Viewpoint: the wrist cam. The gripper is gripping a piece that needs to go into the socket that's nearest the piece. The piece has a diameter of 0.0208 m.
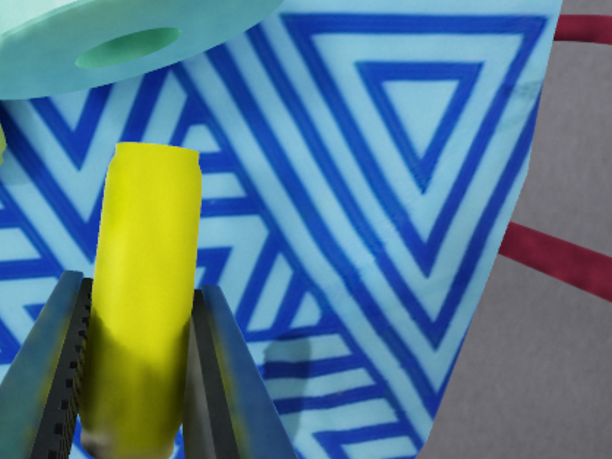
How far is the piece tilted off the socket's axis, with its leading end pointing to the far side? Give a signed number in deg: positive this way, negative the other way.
5

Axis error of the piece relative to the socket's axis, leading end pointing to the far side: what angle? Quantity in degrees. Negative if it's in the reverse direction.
5

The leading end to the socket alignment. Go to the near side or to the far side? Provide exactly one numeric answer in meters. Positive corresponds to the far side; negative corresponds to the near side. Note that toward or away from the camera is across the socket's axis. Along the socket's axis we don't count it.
0.0019

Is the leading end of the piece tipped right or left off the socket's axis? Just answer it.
Right

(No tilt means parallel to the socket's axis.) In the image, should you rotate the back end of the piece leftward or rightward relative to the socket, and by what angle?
Rightward, 23°
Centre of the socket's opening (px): (128, 49)
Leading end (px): (157, 148)
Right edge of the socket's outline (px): (181, 33)
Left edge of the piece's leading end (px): (116, 144)
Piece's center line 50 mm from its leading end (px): (131, 400)
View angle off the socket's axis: 77°
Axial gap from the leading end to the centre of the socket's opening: 0.0235 m
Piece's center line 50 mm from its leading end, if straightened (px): (228, 381)
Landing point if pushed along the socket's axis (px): (126, 47)
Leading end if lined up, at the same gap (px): (159, 148)
